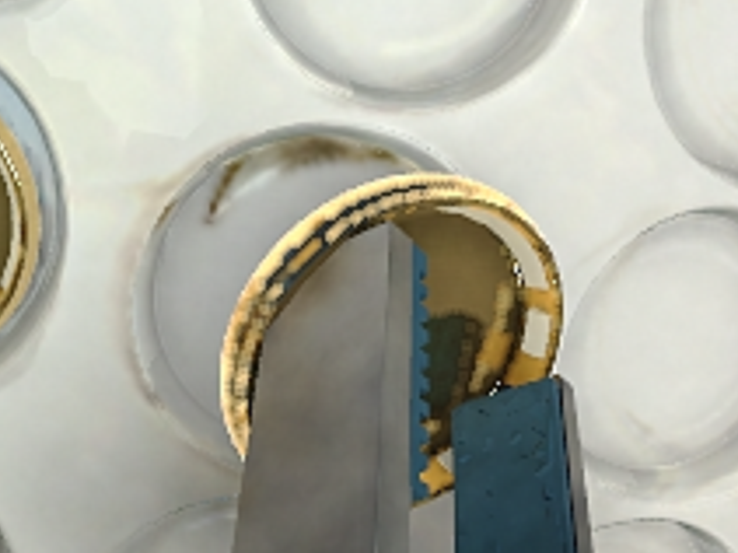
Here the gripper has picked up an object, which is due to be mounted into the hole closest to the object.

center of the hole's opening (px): x=327, y=313
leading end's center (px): x=389, y=342
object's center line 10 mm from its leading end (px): x=417, y=368
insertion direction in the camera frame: [-0.28, -0.04, 0.96]
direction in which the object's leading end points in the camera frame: [-0.52, -0.22, 0.82]
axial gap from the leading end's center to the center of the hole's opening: 34.3 mm
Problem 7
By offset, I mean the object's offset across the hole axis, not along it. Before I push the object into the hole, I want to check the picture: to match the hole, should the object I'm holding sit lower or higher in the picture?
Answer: lower
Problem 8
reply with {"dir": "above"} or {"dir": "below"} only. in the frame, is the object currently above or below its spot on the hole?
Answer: {"dir": "above"}
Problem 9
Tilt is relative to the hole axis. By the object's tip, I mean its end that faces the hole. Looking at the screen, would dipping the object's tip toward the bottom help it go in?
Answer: Yes
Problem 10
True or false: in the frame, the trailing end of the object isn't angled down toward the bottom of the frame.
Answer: False
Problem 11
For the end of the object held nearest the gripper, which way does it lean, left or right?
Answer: right
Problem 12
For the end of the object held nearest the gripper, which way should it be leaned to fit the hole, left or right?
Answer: left
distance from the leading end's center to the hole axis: 7.0 mm
